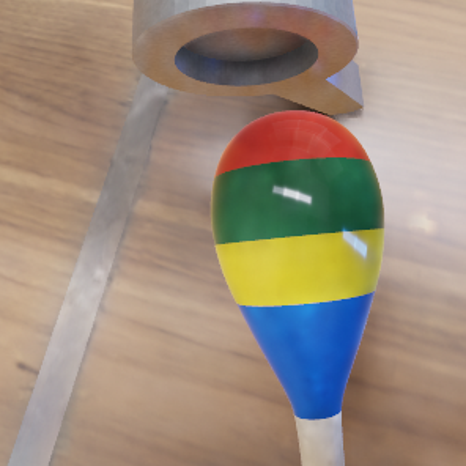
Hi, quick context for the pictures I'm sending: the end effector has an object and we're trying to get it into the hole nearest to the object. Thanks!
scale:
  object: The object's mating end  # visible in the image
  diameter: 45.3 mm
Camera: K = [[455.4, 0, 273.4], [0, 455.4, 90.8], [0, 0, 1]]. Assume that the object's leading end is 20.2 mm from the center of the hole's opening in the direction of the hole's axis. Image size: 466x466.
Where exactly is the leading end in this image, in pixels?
[286, 115]
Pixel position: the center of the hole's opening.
[247, 61]
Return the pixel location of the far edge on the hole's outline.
[251, 85]
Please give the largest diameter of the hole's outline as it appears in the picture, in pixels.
144
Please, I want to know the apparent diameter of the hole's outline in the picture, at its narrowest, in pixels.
58
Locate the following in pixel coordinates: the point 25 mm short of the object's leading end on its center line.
[294, 186]
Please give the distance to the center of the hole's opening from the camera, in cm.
16.5 cm
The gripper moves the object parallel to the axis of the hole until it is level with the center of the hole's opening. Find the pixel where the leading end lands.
[282, 63]
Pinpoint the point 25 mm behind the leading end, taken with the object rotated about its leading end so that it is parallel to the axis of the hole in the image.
[292, 186]
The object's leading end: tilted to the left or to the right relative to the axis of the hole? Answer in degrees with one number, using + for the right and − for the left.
-1
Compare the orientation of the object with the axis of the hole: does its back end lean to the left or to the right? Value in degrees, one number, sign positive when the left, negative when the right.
-1
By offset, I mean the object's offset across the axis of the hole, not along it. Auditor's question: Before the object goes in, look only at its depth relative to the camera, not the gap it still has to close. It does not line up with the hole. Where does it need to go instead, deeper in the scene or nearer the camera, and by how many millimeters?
Nearer the camera, 4.1 mm
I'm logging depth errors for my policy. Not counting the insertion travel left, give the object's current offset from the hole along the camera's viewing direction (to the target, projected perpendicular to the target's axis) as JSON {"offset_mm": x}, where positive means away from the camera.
{"offset_mm": 4.1}
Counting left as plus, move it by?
12.6 mm
